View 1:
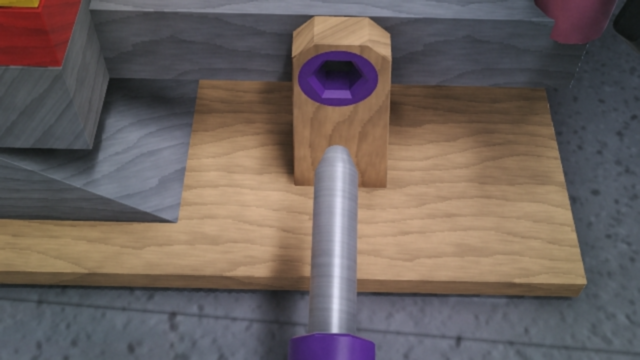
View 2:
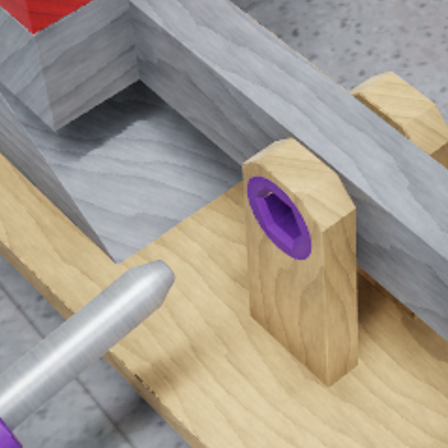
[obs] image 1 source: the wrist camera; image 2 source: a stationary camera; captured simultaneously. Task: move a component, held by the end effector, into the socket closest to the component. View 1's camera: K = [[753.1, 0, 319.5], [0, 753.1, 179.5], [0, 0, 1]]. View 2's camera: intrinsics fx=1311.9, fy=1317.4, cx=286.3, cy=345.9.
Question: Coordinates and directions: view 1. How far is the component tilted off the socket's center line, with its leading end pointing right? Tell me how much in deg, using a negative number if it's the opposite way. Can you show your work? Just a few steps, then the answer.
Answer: Leading end at (337, 149)
30 mm back along its center line: (332, 306)
If it were straight, that would be at (336, 294)
The difference has a component of 3.4 px left
At about 6.03 px/mm, that's 3.4 / 6.03 = 0.6 mm
Its back end leans asin(0.6 / 30) = 1° that way, so its leading end points right
=> 1
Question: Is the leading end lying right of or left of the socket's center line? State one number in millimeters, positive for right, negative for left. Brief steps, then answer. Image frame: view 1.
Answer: Leading end at (337, 149), socket at (338, 79)
Gap along the axis ≈ 24.1 mm
Pushed straight in, it lands at (337, 56)
Its miss has a component of 0.6 px left
Scale that way ≈ 4.8 px/mm
Offset = 0.6 / 4.8 = 0.1 mm
=> -0.1
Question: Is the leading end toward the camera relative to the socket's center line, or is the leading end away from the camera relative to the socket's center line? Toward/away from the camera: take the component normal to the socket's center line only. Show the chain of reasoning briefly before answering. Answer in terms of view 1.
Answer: View 1: leading end at (337, 149), socket at (338, 79)
View 2: leading end at (168, 268), socket at (280, 218)
Let g be the gap along the axis, d the offset away from view 1's camera, and s the offset to the right in view 1
s ≈ -0.1 mm
In view 1 it looks 13.0 mm out along the axis: 0.73 g + 0.69 d = 13.0
In view 2 it looks -3.7 mm across the axis (down is positive): 0.56 d + 0.83 s = -3.7
Solving: g = 23.9 mm, d = -6.5 mm
=> toward
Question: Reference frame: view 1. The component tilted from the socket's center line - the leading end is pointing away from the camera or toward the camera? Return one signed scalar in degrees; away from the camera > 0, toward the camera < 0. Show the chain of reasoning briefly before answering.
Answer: Leading end at (337, 149)
30 mm back along its center line: (332, 306)
If it were straight, that would be at (336, 294)
The difference has a component of 14.5 px away from the camera
At about 2.74 px/mm, that's 14.5 / 2.74 = 5.3 mm
Its back end leans asin(5.3 / 30) = 10° that way, so its leading end points toward the camera
=> -10
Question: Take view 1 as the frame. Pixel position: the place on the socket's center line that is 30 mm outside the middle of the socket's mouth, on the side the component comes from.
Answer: (337, 195)
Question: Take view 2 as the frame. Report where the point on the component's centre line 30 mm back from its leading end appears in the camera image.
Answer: (25, 387)
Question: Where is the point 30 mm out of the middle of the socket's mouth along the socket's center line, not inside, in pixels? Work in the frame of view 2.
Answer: (145, 312)
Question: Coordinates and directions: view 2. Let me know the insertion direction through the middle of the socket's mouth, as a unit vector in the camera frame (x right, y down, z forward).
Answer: [0.74, -0.56, 0.37]
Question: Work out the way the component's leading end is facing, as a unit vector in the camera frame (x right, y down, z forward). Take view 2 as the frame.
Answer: [0.74, -0.64, 0.21]
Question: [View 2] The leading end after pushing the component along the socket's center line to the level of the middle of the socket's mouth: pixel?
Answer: (278, 192)
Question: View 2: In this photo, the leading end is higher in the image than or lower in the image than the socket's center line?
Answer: higher
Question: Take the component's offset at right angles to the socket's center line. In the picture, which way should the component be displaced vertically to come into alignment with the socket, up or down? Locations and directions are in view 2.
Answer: Down
